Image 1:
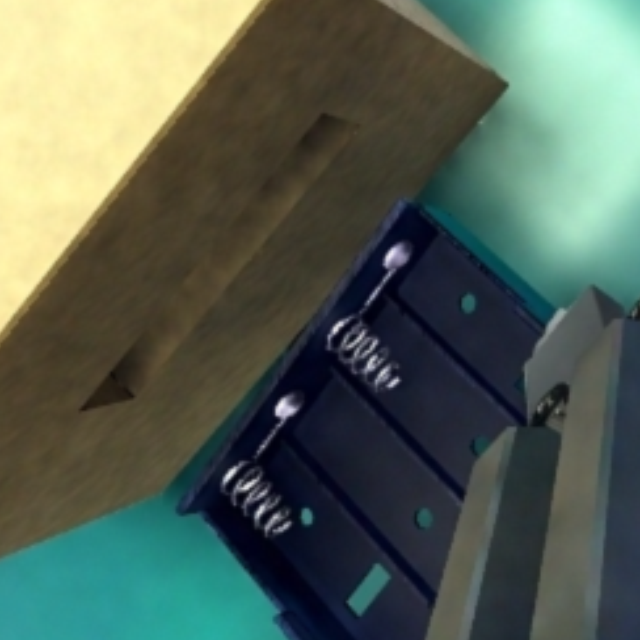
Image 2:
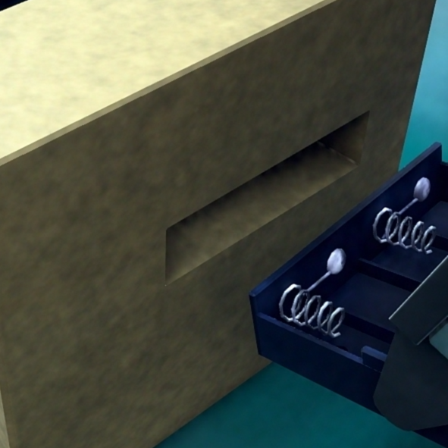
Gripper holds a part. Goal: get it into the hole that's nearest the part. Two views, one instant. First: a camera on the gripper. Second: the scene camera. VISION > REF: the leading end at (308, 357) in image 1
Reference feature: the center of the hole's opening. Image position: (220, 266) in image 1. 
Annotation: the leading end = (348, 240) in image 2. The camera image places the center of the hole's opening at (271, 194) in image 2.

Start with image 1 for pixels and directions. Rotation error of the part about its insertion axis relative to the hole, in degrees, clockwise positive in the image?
-2.3

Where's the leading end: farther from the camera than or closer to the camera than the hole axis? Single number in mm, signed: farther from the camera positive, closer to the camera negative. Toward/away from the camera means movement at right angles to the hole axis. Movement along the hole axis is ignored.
-0.4

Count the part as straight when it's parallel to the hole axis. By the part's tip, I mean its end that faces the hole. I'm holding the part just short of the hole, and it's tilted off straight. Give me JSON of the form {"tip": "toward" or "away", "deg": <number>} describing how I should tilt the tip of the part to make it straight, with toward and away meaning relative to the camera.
{"tip": "toward", "deg": 13.1}

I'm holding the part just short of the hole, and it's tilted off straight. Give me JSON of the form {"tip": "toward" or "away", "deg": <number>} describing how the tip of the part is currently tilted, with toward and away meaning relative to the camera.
{"tip": "away", "deg": 13.1}

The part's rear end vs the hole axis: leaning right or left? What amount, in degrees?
1.0° left
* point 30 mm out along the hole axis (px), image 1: (348, 395)
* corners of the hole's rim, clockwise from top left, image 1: (322, 112), (361, 124), (134, 398), (77, 412)
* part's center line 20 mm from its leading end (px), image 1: (389, 443)
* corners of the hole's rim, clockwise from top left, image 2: (166, 229), (370, 109), (359, 165), (165, 286)
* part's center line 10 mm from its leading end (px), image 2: (391, 256)
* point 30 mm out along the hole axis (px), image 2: (384, 264)
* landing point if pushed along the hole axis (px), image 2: (271, 192)
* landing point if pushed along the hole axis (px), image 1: (219, 267)

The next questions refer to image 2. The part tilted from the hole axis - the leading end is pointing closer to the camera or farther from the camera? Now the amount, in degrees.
6.6° farther
